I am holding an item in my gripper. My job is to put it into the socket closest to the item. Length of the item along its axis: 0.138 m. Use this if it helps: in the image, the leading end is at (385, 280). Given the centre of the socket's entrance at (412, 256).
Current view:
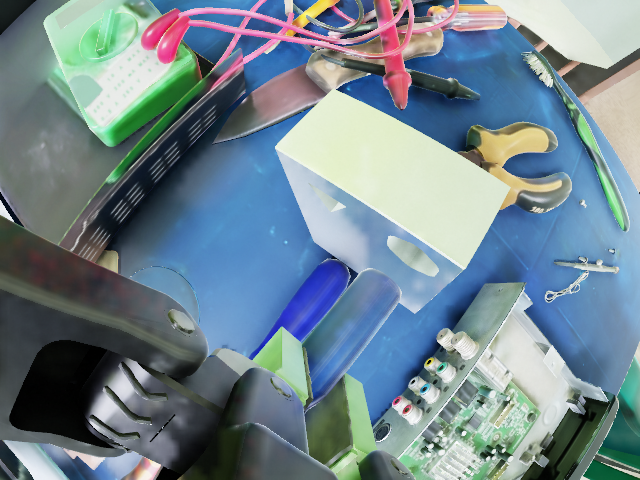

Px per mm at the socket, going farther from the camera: 1.0
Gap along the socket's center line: 9.9 mm
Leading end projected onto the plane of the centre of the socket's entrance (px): (402, 256)
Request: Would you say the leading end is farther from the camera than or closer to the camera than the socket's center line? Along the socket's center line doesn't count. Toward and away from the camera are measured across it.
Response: Farther
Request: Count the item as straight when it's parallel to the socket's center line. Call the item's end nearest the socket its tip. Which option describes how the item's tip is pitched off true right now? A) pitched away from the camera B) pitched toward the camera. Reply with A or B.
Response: A
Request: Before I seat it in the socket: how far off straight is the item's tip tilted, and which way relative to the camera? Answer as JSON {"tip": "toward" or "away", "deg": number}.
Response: {"tip": "away", "deg": 8}
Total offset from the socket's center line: 5.4 mm
